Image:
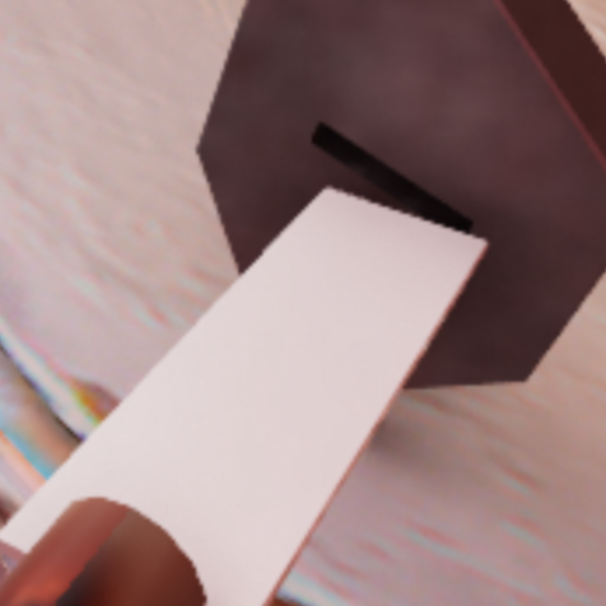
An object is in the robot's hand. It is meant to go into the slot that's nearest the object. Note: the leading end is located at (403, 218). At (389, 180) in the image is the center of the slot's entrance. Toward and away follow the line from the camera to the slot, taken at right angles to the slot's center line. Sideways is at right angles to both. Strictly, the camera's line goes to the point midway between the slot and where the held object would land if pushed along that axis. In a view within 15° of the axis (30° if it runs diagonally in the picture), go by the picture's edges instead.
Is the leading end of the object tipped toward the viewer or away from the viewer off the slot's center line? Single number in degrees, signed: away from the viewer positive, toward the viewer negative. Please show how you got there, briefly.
If it were straight, the object would be seen about 42° from end-on
It's seen about 35° from end-on
Its rear end leans 42 - 35 = 7° toward the viewer, so its leading end points away from the viewer
=> 7
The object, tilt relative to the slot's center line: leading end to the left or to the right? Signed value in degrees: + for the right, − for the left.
-3
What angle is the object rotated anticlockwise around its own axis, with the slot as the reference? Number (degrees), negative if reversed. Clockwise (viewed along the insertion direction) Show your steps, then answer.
Across its leading end, its midline runs from (324, 191) to (487, 246)
Matched to the slot, that would run from (330, 173) to (479, 265)
So it's rolled about 15° anticlockwise
=> 15
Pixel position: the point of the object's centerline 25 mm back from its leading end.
(349, 290)
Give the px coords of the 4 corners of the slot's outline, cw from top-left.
(319, 120), (474, 222), (462, 243), (310, 141)
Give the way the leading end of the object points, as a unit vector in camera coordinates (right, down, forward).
[0.49, -0.36, 0.79]
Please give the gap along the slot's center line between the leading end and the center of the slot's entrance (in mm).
7.7
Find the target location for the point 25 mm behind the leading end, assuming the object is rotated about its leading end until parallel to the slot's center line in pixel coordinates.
(332, 295)
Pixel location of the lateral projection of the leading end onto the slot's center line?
(369, 200)
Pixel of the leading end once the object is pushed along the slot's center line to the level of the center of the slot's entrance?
(422, 197)
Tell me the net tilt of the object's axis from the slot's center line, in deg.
8
